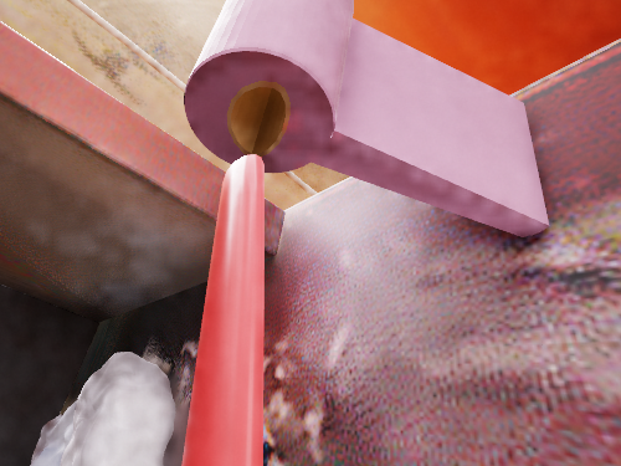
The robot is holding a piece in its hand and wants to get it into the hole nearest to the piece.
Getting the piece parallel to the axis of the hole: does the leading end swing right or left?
Right
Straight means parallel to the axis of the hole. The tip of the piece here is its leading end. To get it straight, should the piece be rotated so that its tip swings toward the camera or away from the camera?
Toward the camera
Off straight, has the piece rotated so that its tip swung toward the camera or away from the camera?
Away from the camera
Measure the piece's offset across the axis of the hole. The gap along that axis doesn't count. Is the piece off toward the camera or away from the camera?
toward the camera
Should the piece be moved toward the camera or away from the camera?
away from the camera
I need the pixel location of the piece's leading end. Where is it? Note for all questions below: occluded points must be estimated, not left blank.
(242, 181)
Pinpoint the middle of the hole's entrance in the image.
(256, 122)
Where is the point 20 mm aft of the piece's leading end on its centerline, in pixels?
(235, 275)
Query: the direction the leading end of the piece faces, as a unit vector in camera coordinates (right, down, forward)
[0.06, -0.77, 0.63]
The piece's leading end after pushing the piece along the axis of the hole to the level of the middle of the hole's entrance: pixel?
(266, 102)
